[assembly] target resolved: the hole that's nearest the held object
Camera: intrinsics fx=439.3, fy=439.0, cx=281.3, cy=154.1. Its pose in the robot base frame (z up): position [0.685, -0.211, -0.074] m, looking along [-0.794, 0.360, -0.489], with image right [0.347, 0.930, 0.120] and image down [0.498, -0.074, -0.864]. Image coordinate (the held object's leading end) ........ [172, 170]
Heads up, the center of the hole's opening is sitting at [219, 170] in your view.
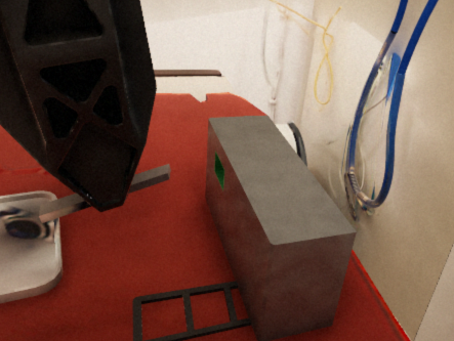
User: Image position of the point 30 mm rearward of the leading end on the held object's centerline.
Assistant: [45, 211]
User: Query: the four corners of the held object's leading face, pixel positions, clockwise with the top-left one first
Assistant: [169, 163], [173, 169], [175, 176], [170, 170]
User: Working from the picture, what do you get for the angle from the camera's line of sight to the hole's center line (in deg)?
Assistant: 77.1°
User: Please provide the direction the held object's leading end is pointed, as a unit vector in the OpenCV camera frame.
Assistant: [0.88, -0.31, 0.37]
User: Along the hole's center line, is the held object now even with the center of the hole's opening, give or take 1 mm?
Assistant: No
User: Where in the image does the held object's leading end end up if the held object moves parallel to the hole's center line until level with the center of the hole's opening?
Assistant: [222, 165]
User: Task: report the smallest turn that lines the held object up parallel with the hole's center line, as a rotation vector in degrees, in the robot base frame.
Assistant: [-11, 0, -8]
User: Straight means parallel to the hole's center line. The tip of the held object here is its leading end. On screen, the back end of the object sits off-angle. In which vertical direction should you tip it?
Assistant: Up
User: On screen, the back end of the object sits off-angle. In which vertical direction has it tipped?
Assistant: Down
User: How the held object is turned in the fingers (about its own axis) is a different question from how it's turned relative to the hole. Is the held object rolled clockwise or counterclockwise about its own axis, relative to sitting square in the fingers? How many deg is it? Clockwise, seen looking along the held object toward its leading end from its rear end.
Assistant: Counterclockwise, 5.8°
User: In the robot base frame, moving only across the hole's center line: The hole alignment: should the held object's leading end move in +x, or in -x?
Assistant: -x
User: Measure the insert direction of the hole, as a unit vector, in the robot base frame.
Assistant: [0.00, 1.00, 0.00]
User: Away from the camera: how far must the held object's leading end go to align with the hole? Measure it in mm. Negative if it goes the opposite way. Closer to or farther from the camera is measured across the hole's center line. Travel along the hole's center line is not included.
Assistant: 4
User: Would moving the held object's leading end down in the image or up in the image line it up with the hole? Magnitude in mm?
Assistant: Down, 1 mm
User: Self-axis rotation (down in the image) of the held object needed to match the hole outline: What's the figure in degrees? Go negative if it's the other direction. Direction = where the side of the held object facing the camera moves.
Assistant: 9.4
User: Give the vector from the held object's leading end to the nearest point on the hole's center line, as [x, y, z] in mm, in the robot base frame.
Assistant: [-2.6, 0.0, -3.1]
